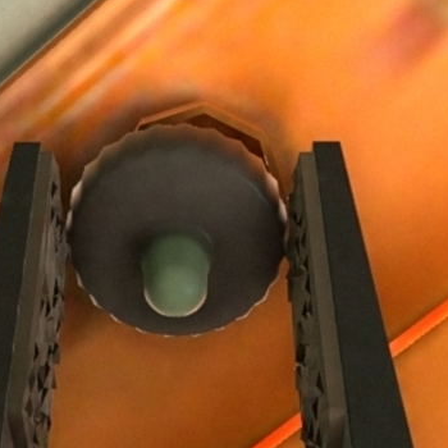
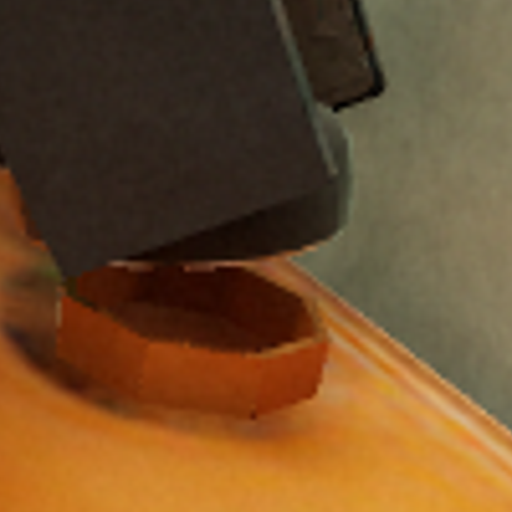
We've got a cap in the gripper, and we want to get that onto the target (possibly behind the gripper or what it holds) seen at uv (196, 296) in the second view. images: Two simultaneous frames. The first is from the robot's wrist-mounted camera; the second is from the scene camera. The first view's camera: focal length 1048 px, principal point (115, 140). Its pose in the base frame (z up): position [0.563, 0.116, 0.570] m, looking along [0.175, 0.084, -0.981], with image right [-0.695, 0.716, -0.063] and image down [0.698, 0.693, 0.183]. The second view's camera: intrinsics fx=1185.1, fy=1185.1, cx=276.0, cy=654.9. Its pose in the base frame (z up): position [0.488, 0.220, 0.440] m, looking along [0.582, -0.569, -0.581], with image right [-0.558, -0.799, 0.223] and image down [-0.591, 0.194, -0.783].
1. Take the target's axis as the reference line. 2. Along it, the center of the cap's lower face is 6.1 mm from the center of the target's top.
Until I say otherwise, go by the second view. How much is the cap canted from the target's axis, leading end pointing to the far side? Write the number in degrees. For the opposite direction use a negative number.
-2.4
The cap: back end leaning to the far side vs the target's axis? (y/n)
Yes
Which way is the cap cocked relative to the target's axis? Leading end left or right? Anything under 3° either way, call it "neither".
Right
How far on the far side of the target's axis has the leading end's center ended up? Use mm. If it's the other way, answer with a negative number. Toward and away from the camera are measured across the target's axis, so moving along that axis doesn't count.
4.2
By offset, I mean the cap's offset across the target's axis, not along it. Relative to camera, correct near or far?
Near
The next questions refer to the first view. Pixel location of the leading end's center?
(176, 219)
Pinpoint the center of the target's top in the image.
(197, 192)
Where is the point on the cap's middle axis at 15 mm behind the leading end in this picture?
(175, 265)
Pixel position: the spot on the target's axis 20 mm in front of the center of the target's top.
(199, 222)
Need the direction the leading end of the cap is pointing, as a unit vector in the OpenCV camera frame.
[0.06, -0.40, 0.91]
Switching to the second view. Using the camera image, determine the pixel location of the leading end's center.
(185, 222)
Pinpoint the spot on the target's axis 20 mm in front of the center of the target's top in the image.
(234, 100)
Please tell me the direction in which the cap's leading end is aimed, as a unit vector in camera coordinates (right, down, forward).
[0.00, 0.83, 0.56]
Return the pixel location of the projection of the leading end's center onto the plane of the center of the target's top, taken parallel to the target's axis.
(176, 277)
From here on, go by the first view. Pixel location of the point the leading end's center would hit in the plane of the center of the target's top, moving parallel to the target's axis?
(176, 210)
